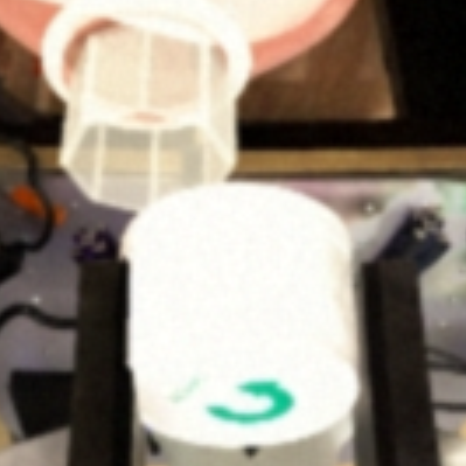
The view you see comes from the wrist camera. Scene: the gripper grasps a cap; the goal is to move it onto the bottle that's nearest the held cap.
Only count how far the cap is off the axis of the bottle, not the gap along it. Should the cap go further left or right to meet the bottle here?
left

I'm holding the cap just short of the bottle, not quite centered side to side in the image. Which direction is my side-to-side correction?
Leftward.

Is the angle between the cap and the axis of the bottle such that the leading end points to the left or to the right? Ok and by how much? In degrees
0°

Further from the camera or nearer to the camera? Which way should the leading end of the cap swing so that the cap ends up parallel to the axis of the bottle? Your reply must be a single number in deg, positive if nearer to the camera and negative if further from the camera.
1

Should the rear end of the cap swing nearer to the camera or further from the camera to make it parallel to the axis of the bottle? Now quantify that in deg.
1° further

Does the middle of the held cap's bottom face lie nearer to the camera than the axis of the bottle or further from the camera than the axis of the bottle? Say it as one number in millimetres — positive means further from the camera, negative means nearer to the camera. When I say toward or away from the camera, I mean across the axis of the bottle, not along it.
1.2
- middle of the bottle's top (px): (148, 163)
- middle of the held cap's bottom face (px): (236, 251)
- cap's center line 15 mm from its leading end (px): (237, 345)
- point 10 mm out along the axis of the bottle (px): (145, 219)
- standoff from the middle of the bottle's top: 14.4 mm
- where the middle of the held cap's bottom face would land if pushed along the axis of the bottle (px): (235, 170)
